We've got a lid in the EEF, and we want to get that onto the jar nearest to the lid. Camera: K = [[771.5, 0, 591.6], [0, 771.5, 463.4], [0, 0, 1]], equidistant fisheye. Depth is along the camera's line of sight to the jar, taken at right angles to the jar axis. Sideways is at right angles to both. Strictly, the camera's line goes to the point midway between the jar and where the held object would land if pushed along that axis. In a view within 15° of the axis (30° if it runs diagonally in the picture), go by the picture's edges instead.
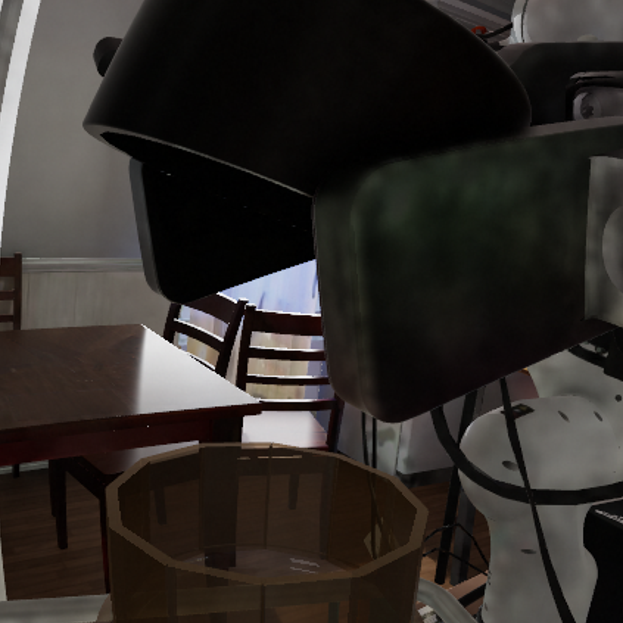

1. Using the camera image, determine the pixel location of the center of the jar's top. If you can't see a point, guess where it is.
(268, 499)

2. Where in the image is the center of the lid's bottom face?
(272, 203)

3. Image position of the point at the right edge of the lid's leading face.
(458, 280)

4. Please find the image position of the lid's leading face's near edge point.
(279, 181)

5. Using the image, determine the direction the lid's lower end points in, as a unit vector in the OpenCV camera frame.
[-0.38, 0.92, 0.08]

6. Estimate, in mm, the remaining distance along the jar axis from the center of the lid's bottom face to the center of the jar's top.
33 mm

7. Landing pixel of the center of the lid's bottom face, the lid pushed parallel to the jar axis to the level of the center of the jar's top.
(240, 492)

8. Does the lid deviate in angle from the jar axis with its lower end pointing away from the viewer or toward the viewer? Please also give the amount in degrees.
toward, 8°

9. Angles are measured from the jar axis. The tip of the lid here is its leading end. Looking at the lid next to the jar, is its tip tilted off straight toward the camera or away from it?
Its tip is tilted off toward the camera.

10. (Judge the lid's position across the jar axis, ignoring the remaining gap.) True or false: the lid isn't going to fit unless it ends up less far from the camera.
True

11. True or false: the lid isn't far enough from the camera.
False

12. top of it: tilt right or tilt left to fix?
left

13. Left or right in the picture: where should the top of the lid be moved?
Left

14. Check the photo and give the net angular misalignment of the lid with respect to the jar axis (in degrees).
16°
